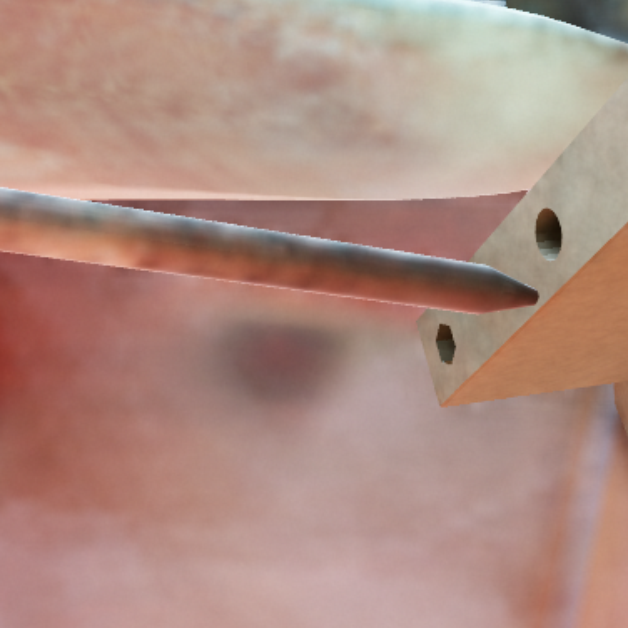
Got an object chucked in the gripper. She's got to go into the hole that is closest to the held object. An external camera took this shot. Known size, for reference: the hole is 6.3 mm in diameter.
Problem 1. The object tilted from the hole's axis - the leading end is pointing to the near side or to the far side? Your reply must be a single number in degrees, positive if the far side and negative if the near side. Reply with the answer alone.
14
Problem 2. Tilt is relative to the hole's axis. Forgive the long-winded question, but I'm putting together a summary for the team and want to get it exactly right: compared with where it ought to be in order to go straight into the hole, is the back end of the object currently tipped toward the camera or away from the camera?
Toward
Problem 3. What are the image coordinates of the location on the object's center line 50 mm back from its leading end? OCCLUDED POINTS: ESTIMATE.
[148, 236]
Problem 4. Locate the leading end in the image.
[533, 297]
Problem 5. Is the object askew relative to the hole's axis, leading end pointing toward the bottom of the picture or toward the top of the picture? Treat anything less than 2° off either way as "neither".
down
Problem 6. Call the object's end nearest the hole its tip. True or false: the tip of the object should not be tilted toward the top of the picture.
False
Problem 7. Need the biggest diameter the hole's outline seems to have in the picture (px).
53 px
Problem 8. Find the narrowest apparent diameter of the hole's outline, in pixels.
26 px
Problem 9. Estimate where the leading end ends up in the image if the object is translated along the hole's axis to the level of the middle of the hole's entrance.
[566, 293]
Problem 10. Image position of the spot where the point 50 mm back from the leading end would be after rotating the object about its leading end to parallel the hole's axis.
[103, 345]
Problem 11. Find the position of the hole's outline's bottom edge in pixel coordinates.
[551, 261]
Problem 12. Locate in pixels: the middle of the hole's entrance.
[548, 234]
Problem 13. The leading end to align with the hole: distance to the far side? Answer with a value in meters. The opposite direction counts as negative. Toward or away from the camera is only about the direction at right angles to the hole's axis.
0.003
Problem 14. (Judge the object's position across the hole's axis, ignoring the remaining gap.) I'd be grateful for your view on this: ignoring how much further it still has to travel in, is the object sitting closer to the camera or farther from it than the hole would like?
closer
